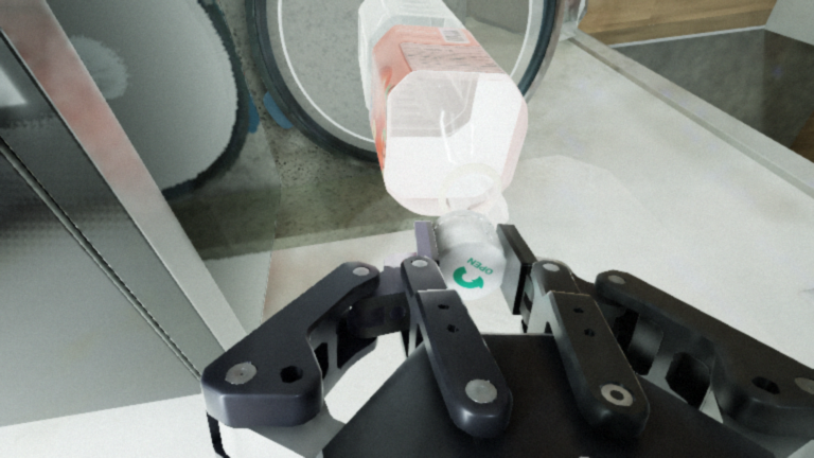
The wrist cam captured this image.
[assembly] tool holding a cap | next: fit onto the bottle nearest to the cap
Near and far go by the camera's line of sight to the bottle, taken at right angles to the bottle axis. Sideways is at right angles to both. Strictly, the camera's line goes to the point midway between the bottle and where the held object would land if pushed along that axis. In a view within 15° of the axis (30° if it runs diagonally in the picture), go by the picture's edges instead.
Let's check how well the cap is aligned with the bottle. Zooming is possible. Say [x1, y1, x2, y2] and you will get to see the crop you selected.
[380, 170, 540, 330]
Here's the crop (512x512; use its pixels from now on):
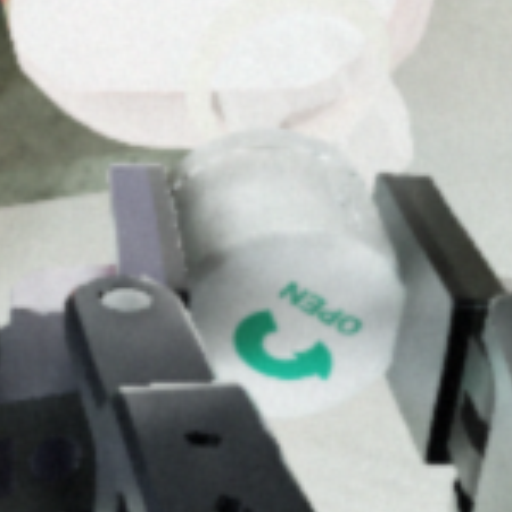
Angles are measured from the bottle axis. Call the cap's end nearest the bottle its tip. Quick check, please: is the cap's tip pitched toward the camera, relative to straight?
No
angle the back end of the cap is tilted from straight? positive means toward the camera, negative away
+11.4°
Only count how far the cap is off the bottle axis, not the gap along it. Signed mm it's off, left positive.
12.8 mm
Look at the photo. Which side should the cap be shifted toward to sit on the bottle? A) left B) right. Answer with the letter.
B
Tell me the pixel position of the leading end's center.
(256,226)
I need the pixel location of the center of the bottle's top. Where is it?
(330,159)
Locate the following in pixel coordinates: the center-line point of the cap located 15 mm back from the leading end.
(271,291)
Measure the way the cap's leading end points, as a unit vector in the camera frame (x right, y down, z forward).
[-0.01, -0.53, 0.85]
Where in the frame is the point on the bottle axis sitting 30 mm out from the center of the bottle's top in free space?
(398,311)
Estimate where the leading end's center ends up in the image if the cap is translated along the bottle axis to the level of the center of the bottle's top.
(240,181)
